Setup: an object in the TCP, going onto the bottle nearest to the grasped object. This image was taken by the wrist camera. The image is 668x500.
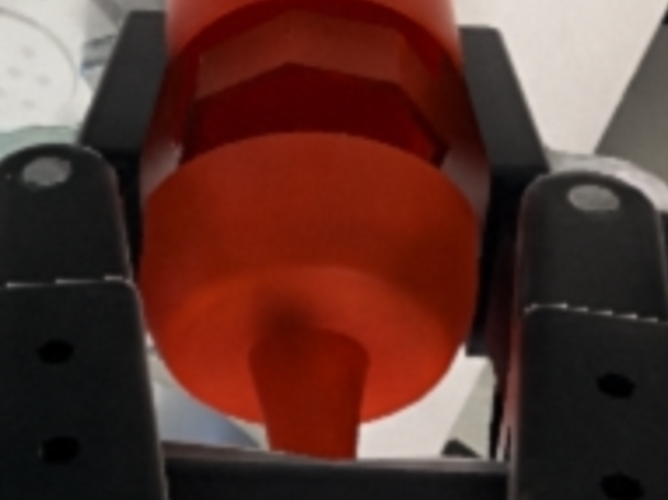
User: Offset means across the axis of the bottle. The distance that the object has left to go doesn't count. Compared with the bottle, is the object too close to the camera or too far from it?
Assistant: Too far
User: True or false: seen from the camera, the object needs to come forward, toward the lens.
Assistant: True
